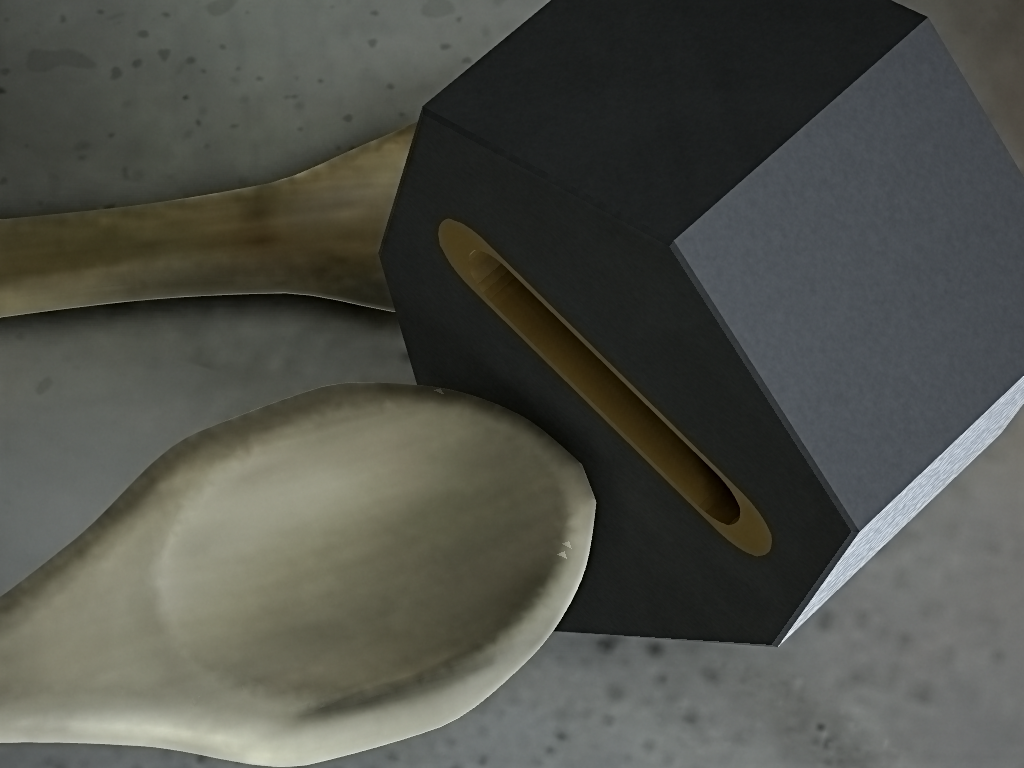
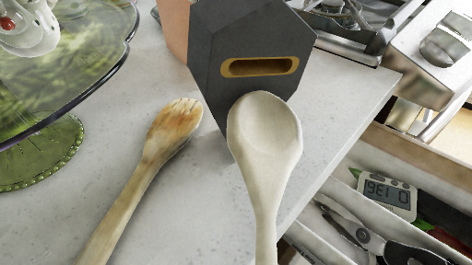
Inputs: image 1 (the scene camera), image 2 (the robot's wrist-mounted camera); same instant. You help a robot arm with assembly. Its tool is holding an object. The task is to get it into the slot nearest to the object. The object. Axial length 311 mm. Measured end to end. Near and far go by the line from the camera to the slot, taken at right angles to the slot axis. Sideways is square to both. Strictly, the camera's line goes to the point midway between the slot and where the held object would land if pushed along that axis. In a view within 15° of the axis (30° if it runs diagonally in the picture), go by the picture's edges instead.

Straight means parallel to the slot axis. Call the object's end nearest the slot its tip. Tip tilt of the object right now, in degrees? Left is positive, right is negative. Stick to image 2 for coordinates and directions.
-21.9°
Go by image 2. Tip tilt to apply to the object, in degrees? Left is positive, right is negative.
+21.9°
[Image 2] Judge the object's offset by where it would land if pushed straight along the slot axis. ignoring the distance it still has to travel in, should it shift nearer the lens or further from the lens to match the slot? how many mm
nearer the lens, 19 mm
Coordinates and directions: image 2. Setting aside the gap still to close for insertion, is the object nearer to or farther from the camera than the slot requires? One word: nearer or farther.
farther
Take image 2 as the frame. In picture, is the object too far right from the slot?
No
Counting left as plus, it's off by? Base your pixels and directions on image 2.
12 mm
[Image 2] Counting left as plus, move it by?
-12 mm
